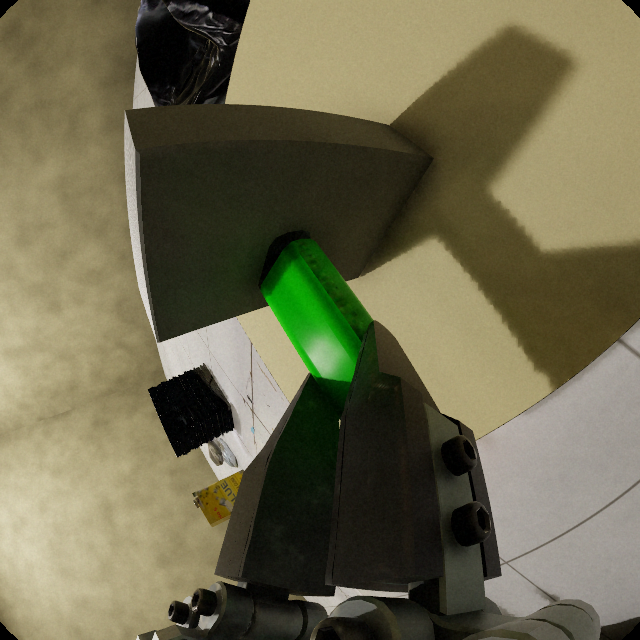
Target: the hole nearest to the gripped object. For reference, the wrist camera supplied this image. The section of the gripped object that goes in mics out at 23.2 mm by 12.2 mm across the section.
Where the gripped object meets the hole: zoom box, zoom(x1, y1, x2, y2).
zoom(210, 180, 410, 380)
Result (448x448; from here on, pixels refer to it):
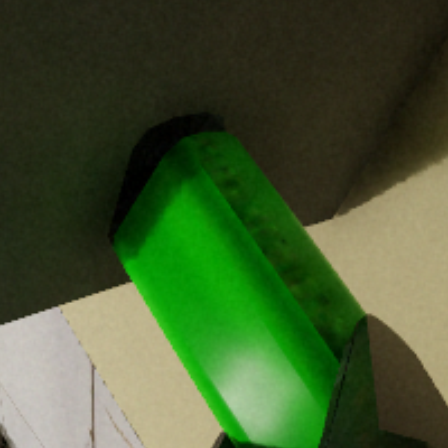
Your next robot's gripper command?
Swing the gripped object's tail end 3° nearer to the camera, pivoting on its leading end. Turn it 13° anticlockwise, as seen from its tail end. Shift the gripped object 2.2 mm further from the camera. Then slide it straight in.
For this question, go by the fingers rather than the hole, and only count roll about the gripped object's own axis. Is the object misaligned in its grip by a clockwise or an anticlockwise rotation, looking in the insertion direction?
Anticlockwise
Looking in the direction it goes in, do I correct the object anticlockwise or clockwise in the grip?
clockwise
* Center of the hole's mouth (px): (164, 184)
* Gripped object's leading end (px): (172, 194)
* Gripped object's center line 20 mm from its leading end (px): (253, 313)
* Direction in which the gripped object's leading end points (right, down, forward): [-0.54, -0.80, 0.28]
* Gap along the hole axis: 3.3 mm
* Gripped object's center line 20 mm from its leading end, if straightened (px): (253, 310)
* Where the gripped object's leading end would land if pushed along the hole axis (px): (160, 177)
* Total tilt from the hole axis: 3°
